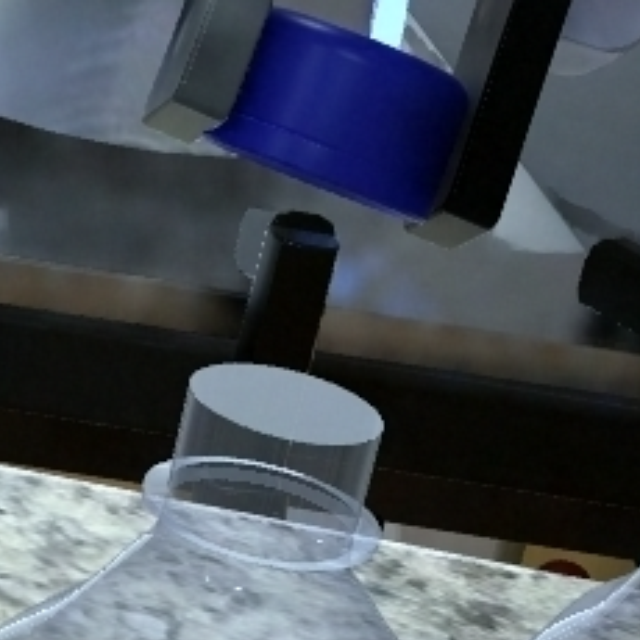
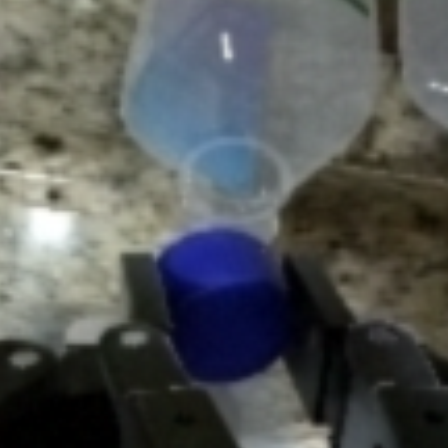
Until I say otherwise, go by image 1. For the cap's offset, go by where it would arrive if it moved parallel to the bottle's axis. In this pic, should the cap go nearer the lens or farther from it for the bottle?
Nearer
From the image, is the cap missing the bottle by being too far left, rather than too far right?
Yes
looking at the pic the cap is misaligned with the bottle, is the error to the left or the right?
to the left
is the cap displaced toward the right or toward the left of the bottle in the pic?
toward the left
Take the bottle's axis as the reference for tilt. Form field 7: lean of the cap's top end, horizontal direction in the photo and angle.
Right, 7°
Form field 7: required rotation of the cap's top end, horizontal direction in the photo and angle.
Left, 7°
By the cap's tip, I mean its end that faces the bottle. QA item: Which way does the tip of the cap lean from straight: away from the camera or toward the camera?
The tip leans 19° toward the camera.
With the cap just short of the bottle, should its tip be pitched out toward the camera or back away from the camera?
Back away from the camera
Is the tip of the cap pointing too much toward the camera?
Yes
